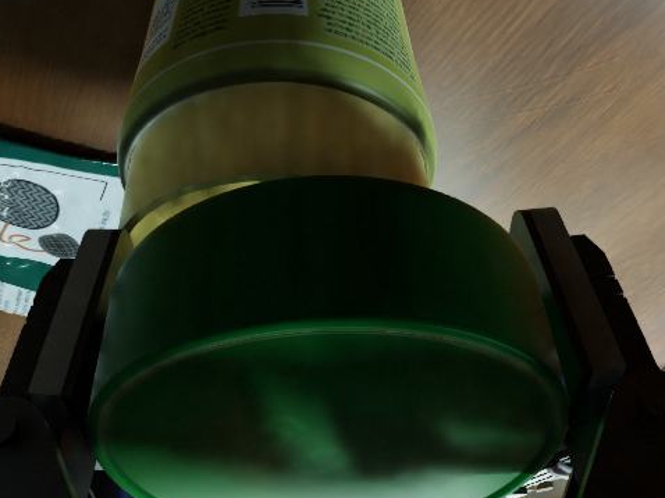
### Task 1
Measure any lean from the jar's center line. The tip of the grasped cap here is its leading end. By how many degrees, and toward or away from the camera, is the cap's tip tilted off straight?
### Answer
13.1 degrees, away from the camera.
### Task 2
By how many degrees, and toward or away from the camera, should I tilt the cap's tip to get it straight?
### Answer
13.1 degrees, toward the camera.
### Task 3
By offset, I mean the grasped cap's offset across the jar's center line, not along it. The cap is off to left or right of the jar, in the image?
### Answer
Right
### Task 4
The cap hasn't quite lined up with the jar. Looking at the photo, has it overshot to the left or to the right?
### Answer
It has overshot to the right.
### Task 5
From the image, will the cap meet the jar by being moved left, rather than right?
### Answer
Yes
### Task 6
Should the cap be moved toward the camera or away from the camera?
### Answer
away from the camera
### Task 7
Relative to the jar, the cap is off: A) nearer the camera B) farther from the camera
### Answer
A
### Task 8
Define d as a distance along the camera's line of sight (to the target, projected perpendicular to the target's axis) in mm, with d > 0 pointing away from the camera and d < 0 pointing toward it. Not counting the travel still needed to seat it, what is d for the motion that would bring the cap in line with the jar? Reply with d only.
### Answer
11.7
